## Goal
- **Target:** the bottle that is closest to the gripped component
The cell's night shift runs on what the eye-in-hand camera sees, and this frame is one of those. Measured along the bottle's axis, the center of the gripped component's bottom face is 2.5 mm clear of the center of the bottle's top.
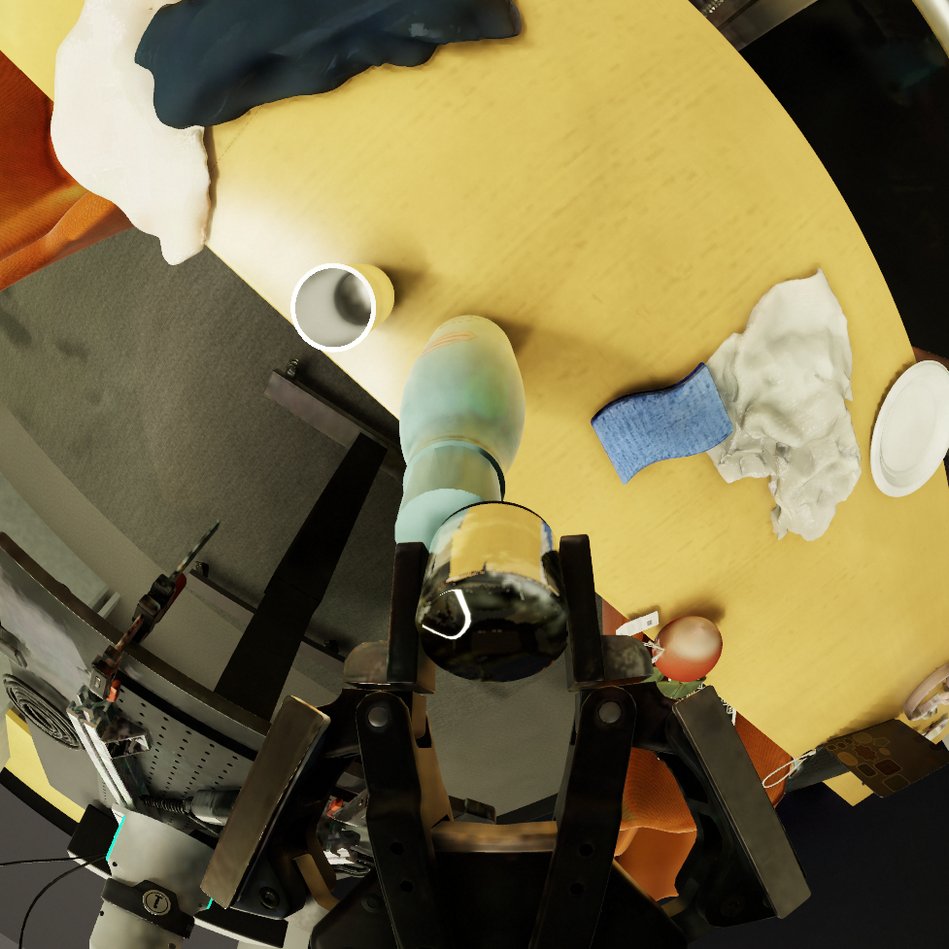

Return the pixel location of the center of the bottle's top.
(449, 537)

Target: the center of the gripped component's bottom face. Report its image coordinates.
(494, 553)

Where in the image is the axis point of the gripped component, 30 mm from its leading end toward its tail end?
(495, 627)

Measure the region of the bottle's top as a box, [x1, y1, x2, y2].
[394, 488, 504, 580]

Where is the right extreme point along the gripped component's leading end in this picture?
(556, 555)

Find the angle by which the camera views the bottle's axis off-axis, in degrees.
33.8 degrees

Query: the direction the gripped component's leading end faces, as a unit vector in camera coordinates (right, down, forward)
[0.04, -0.42, 0.91]

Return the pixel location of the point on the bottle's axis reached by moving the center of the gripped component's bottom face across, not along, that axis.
(448, 542)

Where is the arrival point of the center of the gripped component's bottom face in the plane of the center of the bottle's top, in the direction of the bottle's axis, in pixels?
(494, 549)

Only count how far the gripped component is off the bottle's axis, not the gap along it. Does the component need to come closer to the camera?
Yes.

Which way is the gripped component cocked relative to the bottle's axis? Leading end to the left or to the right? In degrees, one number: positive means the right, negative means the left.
1.0

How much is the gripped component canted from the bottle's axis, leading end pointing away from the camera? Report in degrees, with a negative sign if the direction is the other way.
-1.3
